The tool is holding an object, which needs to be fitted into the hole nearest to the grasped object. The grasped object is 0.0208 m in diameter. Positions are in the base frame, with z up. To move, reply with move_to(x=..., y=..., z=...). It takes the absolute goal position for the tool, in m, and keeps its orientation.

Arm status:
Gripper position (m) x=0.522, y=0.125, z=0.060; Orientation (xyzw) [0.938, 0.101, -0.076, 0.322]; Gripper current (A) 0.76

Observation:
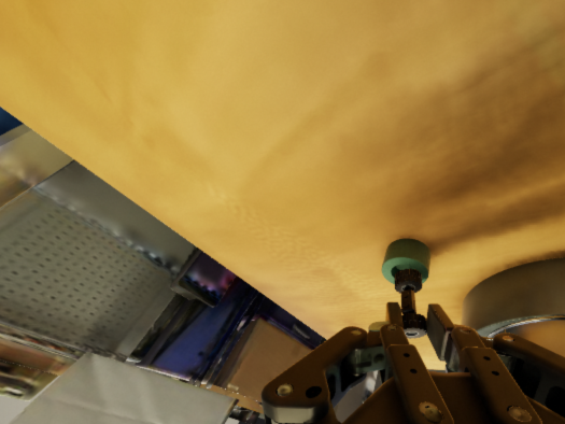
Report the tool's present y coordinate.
0.125 m
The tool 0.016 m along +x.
move_to(x=0.538, y=0.125, z=0.060)
